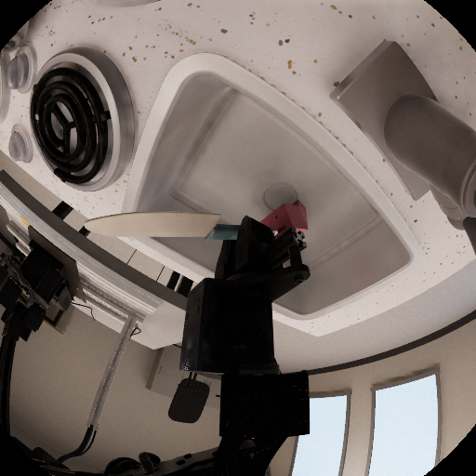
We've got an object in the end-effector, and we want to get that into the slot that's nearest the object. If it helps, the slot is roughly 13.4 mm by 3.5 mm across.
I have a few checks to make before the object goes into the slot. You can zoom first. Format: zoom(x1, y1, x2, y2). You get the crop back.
zoom(210, 190, 310, 290)
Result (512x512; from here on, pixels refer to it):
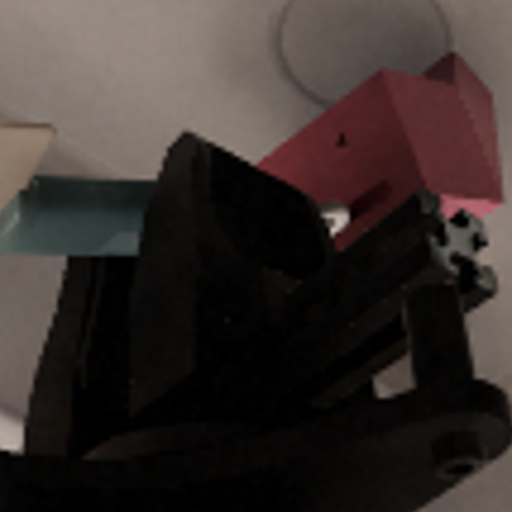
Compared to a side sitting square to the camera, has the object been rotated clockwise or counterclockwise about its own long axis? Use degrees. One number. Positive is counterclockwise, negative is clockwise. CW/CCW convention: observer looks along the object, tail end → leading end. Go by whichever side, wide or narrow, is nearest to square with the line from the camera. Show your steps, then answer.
Across its leading end, its midline runs from (335, 218) to (341, 231)
Square to the camera, that would run from (338, 217) to (338, 232)
So it's rolled about 33° counterclockwise
So: 33
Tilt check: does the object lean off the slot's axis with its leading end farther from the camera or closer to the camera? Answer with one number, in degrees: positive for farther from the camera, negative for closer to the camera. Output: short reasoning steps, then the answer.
Leading end at (338, 224)
50 mm back along its center line: (116, 216)
If it were straight, that would be at (111, 208)
The difference has a component of 5.2 px closer to the camera
At about 3.94 px/mm, that's 5.2 / 3.94 = 1.3 mm
Its tail end leans asin(1.3 / 50) = 1° that way, so its leading end points farther from the camera
So: 1
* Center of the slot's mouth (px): (364, 203)
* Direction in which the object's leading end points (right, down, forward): [0.78, 0.01, 0.63]
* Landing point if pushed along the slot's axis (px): (362, 226)
